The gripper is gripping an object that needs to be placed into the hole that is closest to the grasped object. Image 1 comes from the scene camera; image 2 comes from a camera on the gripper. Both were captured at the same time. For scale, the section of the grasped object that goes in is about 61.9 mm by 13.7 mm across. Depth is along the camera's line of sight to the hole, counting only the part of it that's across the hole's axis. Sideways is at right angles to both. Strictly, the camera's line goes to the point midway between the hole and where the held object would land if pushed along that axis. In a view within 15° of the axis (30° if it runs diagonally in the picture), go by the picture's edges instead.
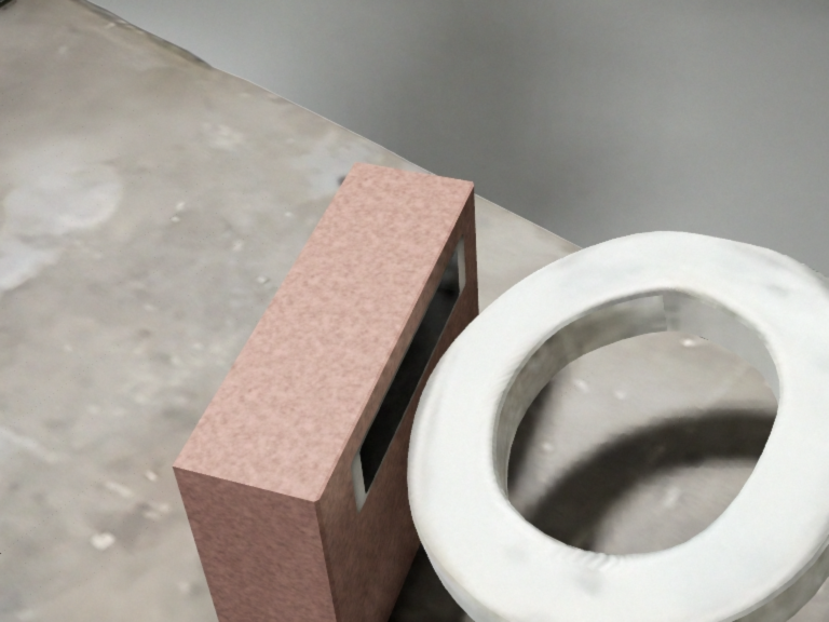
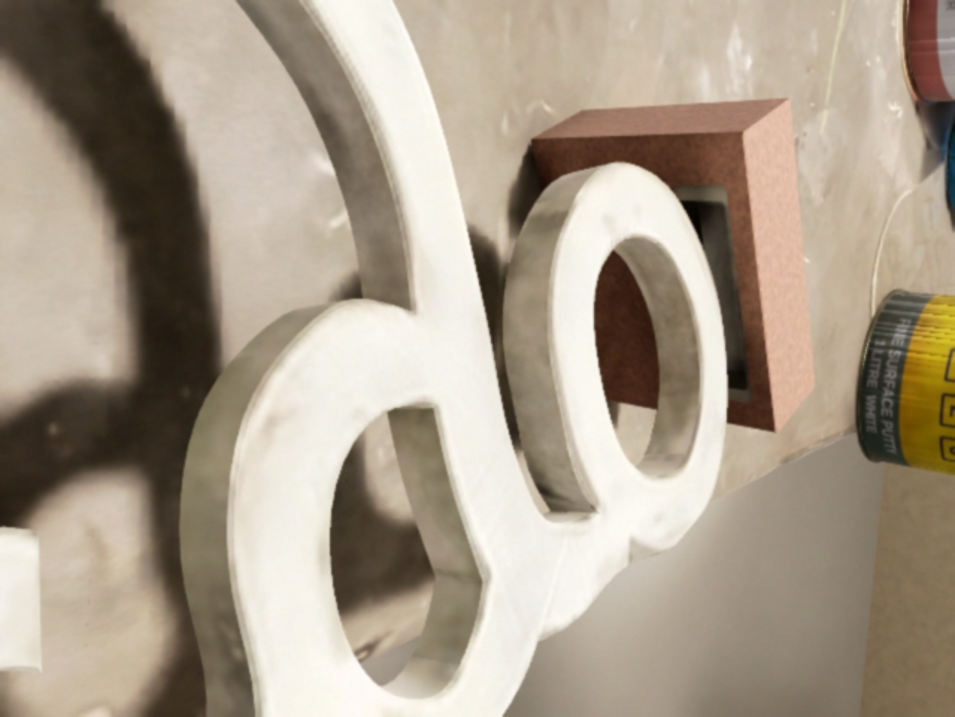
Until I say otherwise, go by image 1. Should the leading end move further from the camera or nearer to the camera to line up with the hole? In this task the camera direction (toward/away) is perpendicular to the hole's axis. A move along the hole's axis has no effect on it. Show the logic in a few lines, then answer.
Image 1: leading end at [433, 398], hole at [413, 365]
Image 2: leading end at [694, 288], hole at [714, 298]
Let g be the gap along the axis, d the offset away from image 1's camera, and s the offset downward in image 1
s ≈ 6.2 mm
In image 1 it looks 5.6 mm out along the axis: 0.96 g + 0.27 d = 5.6
In image 2 it looks 2.0 mm out along the axis: 0.63 g + 0.78 d - 0.03 s = 2.0
Solving: g = 6.5 mm, d = -2.5 mm
=> Further
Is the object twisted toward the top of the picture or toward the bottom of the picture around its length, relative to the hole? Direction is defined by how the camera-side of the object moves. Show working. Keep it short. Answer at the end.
Across its leading end, its midline runs from [412, 441] to [453, 357]
Matched to the hole, that would run from [411, 435] to [454, 362]
So it's rolled about 10° toward the bottom of the picture
=> Down
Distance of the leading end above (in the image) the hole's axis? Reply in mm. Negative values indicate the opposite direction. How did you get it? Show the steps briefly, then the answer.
Leading end at [433, 398], hole at [413, 365]
Gap along the axis ≈ 6.5 mm
Pushed straight in, it lands at [405, 392]
Its miss has a component of 28.4 px toward the bottom of the picture
Scale that way ≈ 4.62 px/mm
Offset = 28.4 / 4.62 = 6.1 mm
=> -6.1
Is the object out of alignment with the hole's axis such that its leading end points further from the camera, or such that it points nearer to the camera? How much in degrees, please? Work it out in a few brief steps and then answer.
If it were straight, the object would be seen about 75° from end-on
It's seen about 67° from end-on
Its tail end leans 75 - 67 = 8° nearer to the camera, so its leading end points further from the camera
=> Further, 8 degrees
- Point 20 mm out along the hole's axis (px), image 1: [502, 383]
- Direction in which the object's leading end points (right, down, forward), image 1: [-0.89, -0.18, 0.42]
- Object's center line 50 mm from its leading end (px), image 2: [618, 355]
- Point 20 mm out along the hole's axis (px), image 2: [681, 329]
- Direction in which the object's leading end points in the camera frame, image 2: [0.56, -0.40, 0.72]
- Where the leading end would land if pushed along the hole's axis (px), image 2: [705, 279]
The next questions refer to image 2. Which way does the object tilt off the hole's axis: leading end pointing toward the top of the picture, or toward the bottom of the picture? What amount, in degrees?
0 degrees
